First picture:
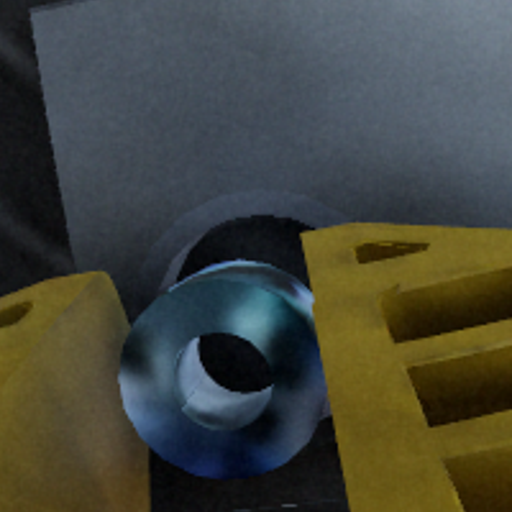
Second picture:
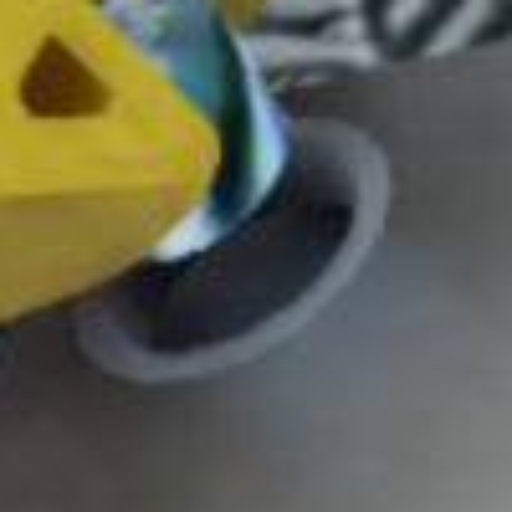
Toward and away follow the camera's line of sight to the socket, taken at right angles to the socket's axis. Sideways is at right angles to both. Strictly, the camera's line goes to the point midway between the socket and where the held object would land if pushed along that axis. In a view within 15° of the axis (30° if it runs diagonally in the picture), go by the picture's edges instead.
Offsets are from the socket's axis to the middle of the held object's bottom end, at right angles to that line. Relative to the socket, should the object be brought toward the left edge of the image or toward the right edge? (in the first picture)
It should be brought toward the right edge.
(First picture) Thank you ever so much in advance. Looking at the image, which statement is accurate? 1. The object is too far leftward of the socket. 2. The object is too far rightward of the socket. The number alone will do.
1
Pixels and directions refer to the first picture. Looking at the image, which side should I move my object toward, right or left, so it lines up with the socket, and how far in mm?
Right, 1.2 mm
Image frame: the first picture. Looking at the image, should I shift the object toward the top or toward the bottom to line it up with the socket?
Shift it toward the top of the image.
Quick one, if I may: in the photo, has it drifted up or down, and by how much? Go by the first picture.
Down, 1.3 mm
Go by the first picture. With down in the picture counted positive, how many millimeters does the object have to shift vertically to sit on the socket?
-1.3 mm
